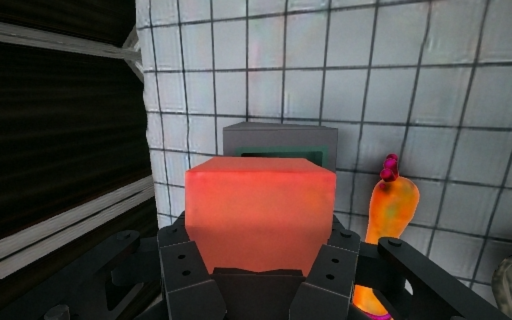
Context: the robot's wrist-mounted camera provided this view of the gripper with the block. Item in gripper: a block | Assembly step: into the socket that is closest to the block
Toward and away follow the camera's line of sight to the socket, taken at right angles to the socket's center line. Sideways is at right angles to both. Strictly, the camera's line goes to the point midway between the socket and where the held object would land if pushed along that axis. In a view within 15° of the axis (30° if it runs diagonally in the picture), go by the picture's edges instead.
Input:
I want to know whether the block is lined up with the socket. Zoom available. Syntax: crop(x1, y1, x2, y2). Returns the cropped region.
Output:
crop(120, 60, 380, 320)
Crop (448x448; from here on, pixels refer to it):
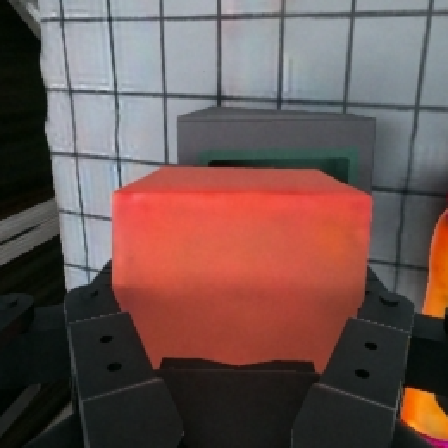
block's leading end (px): (238, 245)
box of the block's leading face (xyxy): [160, 165, 320, 321]
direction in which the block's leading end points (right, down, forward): [0.01, -0.12, 0.99]
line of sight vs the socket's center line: 23.1 degrees
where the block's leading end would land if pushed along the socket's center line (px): (232, 228)

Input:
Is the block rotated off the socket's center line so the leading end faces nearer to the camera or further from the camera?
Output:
further

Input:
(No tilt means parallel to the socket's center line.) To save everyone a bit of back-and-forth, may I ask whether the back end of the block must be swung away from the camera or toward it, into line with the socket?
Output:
Away
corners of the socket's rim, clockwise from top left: (208, 160), (349, 157), (342, 287), (210, 296)
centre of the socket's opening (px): (279, 227)
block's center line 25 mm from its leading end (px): (238, 265)
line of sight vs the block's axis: 17.3 degrees
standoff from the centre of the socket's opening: 23 mm

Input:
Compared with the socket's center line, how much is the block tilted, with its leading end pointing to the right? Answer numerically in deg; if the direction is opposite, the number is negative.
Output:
5.1

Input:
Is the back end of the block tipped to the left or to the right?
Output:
left
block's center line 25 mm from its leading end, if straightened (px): (247, 269)

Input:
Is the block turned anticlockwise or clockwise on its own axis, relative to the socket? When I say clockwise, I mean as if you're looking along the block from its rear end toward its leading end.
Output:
clockwise

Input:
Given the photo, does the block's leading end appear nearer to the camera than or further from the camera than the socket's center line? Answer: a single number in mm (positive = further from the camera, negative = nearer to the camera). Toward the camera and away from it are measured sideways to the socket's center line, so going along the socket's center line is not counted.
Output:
-11

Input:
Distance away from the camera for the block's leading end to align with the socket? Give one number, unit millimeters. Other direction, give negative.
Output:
11
